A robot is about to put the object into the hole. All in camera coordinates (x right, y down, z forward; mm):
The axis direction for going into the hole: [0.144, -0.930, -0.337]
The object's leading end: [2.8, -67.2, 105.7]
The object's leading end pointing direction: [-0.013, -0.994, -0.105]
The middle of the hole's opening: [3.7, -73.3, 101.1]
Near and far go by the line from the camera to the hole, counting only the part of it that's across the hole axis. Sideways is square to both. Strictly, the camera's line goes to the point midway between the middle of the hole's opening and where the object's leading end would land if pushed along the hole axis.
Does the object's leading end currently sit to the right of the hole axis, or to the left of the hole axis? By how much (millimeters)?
right, 0.2 mm

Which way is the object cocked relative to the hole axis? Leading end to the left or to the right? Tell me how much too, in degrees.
left, 9 deg

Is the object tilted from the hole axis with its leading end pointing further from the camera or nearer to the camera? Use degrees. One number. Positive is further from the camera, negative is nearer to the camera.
+14

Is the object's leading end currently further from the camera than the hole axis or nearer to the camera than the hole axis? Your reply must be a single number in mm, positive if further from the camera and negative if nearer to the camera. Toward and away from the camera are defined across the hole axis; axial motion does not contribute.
+2.2
